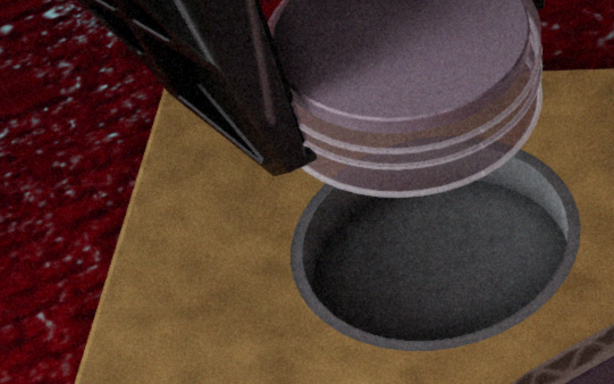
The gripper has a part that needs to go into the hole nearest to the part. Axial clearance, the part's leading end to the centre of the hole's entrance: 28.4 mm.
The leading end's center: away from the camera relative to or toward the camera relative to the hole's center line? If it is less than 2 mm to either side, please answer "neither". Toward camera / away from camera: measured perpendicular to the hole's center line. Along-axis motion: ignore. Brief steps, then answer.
Leading end at x=406, y=104, hole at x=433, y=237
Gap along the axis ≈ 28.4 mm
Pushed straight in, it lands at x=432, y=241
Its miss has a component of 3.2 px toward the camera
Scale that way ≈ 4.71 px/mm
Offset = 3.2 / 4.71 = 0.7 mm
Answer: neither
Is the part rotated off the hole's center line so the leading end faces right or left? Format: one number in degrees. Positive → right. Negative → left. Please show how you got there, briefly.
Leading end at x=406, y=104
10 mm back along its center line: x=401, y=50
If it were straight, that would be at x=396, y=51
The difference has a component of 5.2 px right
At about 7.32 px/mm, that's 5.2 / 7.32 = 0.7 mm
Its top leans asin(0.7 / 10) = 4° that way, so its leading end points left
Answer: -4
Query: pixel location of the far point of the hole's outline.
x=416, y=147
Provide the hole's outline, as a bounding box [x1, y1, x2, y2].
[302, 144, 568, 340]
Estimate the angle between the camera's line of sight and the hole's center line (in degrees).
44
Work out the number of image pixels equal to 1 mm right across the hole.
6.5
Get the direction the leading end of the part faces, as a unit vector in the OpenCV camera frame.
[0.10, 0.65, 0.75]
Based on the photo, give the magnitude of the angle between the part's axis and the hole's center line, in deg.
4
